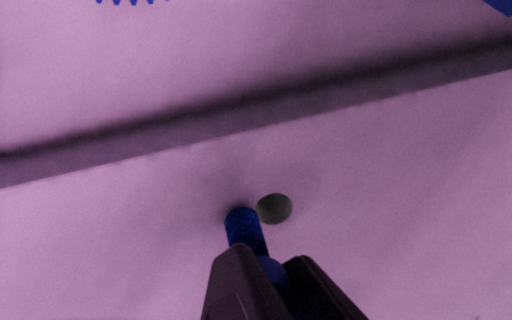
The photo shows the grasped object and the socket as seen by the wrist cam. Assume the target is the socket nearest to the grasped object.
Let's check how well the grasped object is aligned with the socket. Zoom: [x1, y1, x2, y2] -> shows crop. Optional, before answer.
[130, 110, 330, 310]
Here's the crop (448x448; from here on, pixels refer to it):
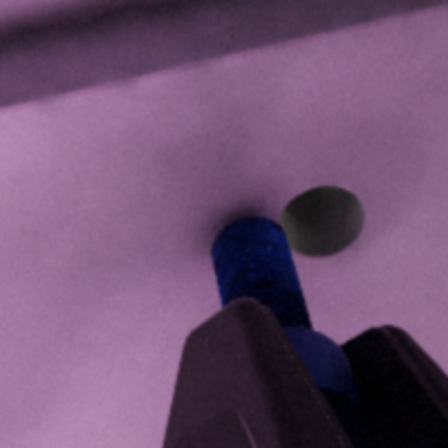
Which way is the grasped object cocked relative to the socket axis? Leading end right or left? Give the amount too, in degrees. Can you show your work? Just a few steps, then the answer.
Leading end at (248, 245)
10 mm back along its center line: (263, 307)
If it were straight, that would be at (263, 307)
The difference has a component of 0.6 px left
At about 10.09 px/mm, that's 0.6 / 10.09 = 0.1 mm
Its rear end leans asin(0.1 / 10) = 1° that way, so its leading end points right
Final answer: right, 1 degree
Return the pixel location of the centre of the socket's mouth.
(322, 223)
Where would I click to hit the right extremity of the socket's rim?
(363, 211)
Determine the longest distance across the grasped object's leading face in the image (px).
78 px
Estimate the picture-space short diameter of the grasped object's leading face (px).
61 px
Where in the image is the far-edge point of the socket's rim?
(330, 255)
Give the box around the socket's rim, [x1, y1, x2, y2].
[280, 188, 363, 256]
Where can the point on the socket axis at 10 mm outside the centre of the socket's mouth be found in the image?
(341, 283)
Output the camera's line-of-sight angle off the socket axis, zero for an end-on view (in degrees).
39 degrees
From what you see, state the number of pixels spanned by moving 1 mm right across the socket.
9.4
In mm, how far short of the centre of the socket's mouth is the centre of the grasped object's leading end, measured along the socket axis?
1.0 mm
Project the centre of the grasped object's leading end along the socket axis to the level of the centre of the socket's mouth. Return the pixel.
(247, 239)
